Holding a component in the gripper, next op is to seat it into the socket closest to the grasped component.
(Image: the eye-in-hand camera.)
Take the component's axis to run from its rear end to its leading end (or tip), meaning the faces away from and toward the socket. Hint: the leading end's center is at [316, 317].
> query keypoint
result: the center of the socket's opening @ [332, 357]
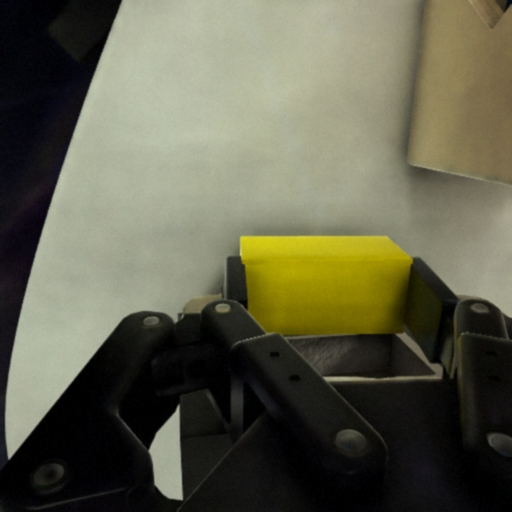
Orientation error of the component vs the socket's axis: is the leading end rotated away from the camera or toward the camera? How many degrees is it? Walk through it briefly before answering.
If it were straight, the component would be seen about 66° from end-on
It's seen about 64° from end-on
Its rear end leans 66 - 64 = 2° toward the camera, so its leading end points away from the camera
Answer: 2° away
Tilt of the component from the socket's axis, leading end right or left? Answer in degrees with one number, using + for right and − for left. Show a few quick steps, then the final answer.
Leading end at [316, 317]
20 mm back along its center line: [319, 269]
If it were straight, that would be at [318, 268]
The difference has a component of 0.6 px right
At about 2.66 px/mm, that's 0.6 / 2.66 = 0.2 mm
Its rear end leans asin(0.2 / 20) = 1° that way, so its leading end points left
Answer: -1
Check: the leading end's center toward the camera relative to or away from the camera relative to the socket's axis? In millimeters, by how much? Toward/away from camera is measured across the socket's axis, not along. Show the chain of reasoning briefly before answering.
Leading end at [316, 317], socket at [332, 357]
Gap along the axis ≈ 9.7 mm
Pushed straight in, it lands at [315, 339]
Its miss has a component of 16.1 px away from the camera
Scale that way ≈ 1.23 px/mm
Offset = 16.1 / 1.23 = 13.1 mm
Answer: 13.1 mm away
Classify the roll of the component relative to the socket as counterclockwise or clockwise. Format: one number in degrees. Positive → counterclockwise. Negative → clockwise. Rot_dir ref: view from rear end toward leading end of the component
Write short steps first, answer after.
Across its leading end, its midline runs from [240, 318] to [390, 316]
Matched to the socket, that would run from [241, 322] to [387, 312]
So it's rolled about 7° clockwise
Answer: -7
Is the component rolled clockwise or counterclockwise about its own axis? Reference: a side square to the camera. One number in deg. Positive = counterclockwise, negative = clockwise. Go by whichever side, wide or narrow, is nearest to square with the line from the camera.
12
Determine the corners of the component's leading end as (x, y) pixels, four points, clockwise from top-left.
[239, 302], [379, 301], [404, 334], [241, 336]
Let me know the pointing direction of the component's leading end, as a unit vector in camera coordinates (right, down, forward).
[-0.01, 0.95, 0.32]
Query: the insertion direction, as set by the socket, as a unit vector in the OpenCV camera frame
[-0.01, 0.96, 0.29]
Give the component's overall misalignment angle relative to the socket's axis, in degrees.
2
